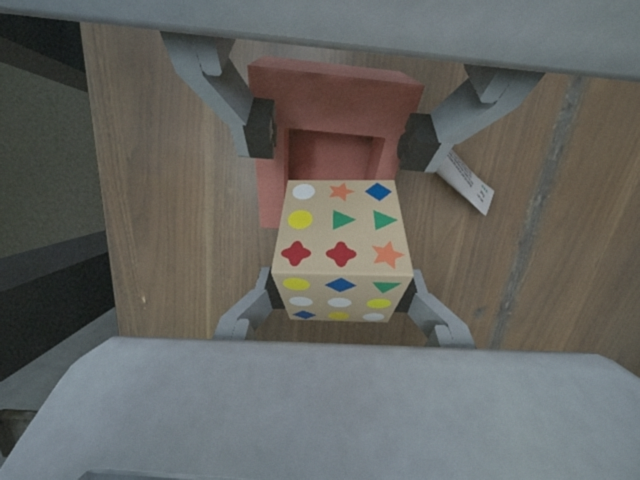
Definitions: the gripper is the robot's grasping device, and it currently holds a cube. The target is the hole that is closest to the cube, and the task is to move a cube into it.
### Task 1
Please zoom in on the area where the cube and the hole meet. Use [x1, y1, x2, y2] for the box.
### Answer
[240, 60, 490, 310]
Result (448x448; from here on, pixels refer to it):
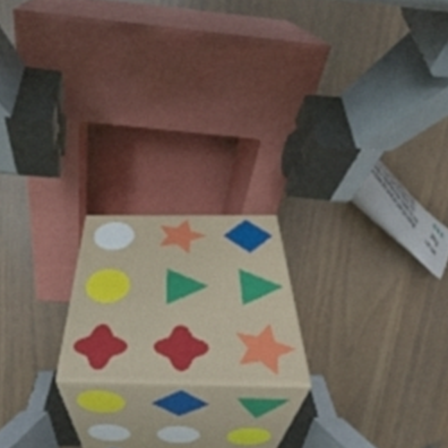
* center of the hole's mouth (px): [160, 214]
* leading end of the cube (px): [177, 278]
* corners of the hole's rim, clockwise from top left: [78, 121], [261, 139], [222, 285], [79, 274]
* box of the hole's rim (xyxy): [78, 121, 261, 285]
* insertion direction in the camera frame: [0.00, -0.66, 0.75]
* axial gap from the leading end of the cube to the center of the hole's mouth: 20.2 mm
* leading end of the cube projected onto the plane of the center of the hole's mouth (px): [174, 247]
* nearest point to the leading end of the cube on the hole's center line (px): [162, 243]
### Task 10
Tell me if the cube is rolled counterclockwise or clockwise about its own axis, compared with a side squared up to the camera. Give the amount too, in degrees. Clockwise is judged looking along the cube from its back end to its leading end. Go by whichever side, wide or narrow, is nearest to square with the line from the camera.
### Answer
clockwise, 1°
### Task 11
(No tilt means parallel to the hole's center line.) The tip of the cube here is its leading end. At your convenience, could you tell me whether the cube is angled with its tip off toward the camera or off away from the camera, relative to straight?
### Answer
Toward
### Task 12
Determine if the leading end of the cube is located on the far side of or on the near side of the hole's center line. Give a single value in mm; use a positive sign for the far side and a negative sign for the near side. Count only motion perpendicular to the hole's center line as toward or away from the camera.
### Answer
14.3
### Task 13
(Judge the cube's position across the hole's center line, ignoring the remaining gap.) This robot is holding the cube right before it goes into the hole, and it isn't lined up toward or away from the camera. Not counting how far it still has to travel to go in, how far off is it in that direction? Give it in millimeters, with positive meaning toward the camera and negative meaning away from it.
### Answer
-14.3 mm
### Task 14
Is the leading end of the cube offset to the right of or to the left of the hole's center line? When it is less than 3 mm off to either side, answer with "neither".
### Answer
right
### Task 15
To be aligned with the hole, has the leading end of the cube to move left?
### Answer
yes
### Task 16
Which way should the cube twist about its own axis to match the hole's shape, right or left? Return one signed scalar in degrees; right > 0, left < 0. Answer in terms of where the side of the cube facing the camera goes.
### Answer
8
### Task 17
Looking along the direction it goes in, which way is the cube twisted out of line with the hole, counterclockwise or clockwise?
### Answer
It's twisted 8° counterclockwise out of line.
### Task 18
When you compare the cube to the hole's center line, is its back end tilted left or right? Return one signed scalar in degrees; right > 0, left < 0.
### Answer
-4
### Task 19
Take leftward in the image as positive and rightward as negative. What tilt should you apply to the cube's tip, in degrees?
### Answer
4°
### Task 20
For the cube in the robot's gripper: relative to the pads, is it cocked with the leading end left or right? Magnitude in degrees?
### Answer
0°
